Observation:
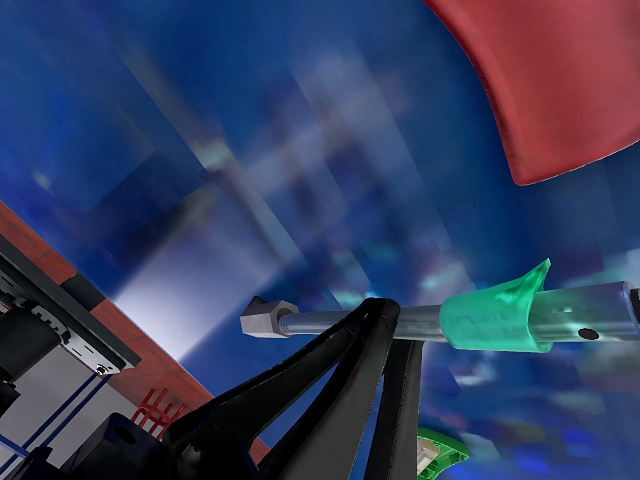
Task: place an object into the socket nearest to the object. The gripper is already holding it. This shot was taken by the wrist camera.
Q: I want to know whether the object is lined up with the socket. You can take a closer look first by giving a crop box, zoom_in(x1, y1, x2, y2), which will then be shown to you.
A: zoom_in(240, 260, 340, 360)
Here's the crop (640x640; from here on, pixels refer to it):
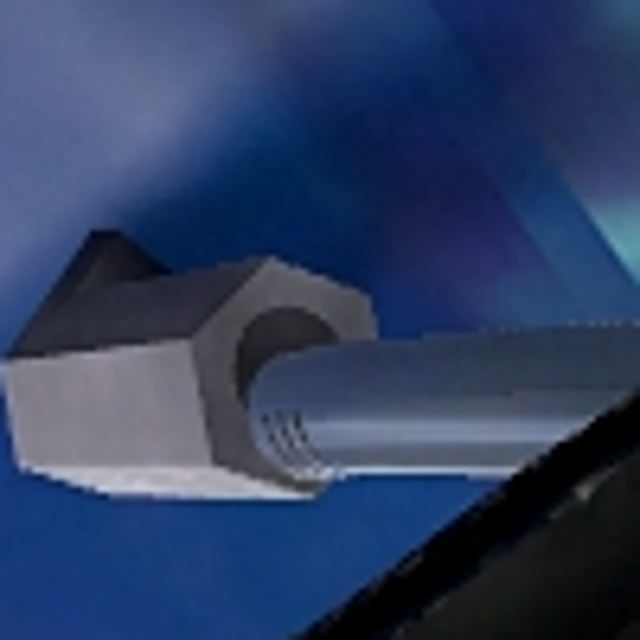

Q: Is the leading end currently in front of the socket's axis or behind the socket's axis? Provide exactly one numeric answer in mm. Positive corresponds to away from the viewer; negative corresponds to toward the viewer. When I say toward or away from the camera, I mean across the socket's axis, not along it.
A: -4.2

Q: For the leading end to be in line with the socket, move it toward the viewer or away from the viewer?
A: away
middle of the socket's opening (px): (293, 376)
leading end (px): (294, 415)
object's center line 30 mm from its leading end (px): (499, 407)
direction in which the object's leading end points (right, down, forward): [-0.56, 0.24, 0.80]
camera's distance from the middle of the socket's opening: 17.4 cm
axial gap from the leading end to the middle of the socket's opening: 8.0 mm
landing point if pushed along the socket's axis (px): (249, 417)
